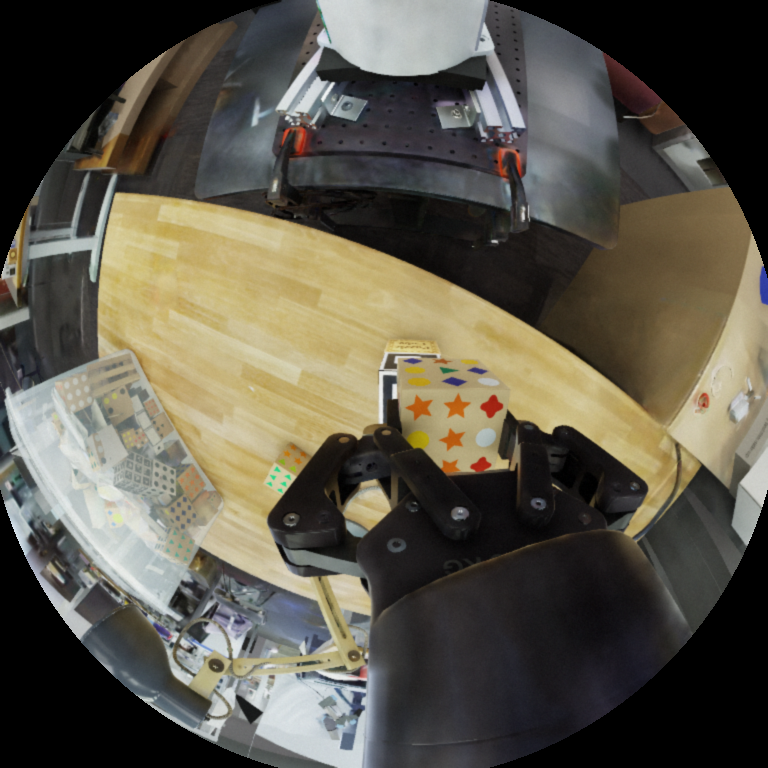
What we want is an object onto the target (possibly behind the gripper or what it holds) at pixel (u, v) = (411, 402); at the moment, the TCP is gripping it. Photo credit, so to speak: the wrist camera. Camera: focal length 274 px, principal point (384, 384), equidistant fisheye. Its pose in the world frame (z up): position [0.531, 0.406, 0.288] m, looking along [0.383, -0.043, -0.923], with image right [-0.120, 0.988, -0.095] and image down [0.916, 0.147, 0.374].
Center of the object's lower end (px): (436, 396)
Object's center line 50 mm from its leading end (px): (450, 432)
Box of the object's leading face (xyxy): [396, 357, 479, 431]
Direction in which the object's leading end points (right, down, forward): [0.02, -0.35, 0.94]
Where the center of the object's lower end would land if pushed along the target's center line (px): (433, 380)

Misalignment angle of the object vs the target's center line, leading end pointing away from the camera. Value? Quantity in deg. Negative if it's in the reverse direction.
1

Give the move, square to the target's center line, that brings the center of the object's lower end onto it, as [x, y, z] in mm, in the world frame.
[22.5, -14.9, 0.0]

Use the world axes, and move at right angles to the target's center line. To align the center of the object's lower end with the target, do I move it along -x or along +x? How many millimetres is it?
+x, 22.5 mm

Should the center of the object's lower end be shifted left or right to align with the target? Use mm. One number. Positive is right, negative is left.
-20.0

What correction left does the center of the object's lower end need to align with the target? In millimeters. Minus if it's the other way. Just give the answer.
20.0

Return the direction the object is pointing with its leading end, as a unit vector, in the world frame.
[0.04, -0.07, -1.00]

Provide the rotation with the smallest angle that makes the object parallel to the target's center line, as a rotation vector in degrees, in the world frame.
[4, 2, 0]

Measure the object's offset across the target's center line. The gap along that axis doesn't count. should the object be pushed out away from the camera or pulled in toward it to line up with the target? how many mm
pushed out away from the camera, 18.1 mm

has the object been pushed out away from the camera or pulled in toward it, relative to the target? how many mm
pulled in toward the camera, 18.1 mm

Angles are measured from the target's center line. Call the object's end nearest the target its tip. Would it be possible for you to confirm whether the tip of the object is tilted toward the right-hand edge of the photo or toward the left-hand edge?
It is tilted toward the left-hand edge.

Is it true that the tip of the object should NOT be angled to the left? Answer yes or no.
yes
